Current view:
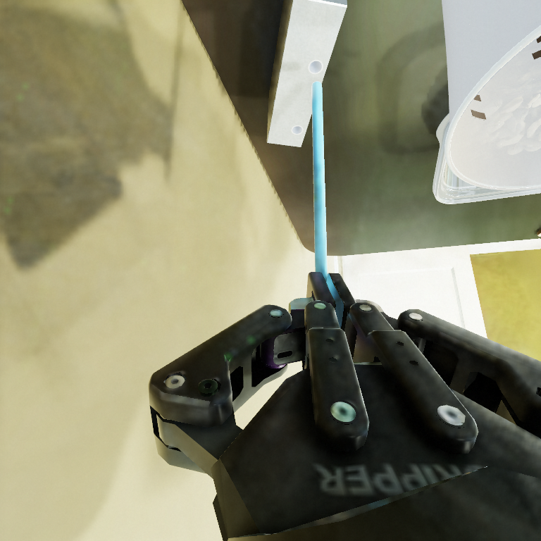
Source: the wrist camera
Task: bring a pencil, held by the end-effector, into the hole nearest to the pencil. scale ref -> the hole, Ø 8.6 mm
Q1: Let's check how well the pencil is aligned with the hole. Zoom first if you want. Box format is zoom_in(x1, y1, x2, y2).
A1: zoom_in(270, 50, 370, 150)
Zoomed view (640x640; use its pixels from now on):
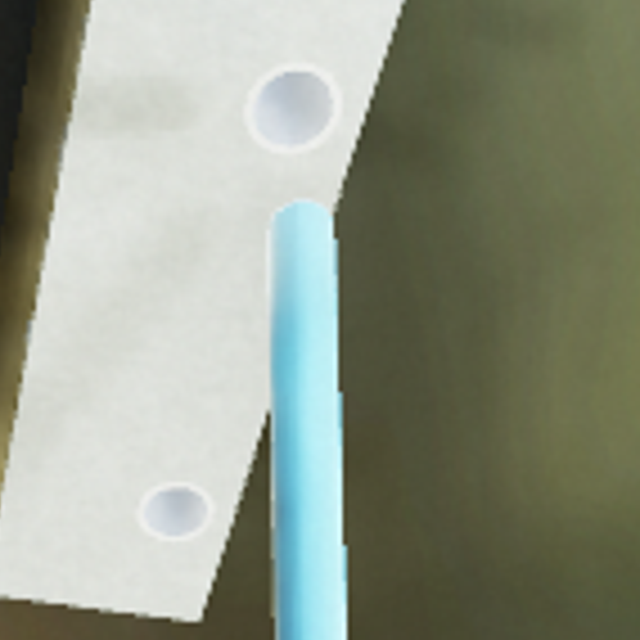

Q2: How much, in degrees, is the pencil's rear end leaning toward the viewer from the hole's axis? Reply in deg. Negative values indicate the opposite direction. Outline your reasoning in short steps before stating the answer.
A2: Leading end at (300, 222)
30 mm back along its center line: (305, 464)
If it were straight, that would be at (306, 440)
The difference has a component of 25.0 px away from the viewer
At about 7.88 px/mm, that's 25.0 / 7.88 = 3.2 mm
Its rear end leans asin(3.2 / 30) = 6° that way, so its leading end points toward the viewer
Answer: -6
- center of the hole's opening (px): (293, 109)
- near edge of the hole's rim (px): (291, 70)
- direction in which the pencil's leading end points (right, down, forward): [0.02, -0.97, 0.25]
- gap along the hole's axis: 16.6 mm
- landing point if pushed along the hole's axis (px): (296, 111)
